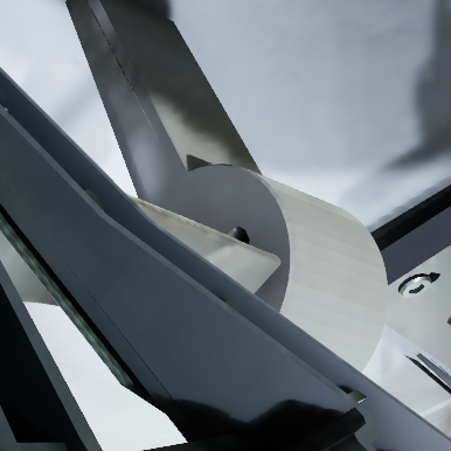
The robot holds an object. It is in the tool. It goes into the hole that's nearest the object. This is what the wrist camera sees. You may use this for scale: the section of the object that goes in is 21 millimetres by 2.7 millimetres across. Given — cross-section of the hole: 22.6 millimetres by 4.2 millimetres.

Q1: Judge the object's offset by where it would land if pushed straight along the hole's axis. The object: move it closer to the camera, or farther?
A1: Farther
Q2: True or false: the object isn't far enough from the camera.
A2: True
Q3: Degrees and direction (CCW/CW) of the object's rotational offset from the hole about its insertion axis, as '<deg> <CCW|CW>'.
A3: 12 CCW
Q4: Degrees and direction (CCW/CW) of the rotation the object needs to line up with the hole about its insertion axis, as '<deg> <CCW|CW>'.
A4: 12 CW
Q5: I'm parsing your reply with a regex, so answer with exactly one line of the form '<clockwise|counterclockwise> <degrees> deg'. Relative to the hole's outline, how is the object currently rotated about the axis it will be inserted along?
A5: counterclockwise 12 deg
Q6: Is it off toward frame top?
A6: No
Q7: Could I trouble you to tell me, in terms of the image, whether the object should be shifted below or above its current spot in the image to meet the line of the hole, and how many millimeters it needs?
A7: Above, 3.2 mm
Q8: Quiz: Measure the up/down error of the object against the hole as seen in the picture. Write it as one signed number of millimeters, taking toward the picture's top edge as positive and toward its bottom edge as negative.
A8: -3.2 mm
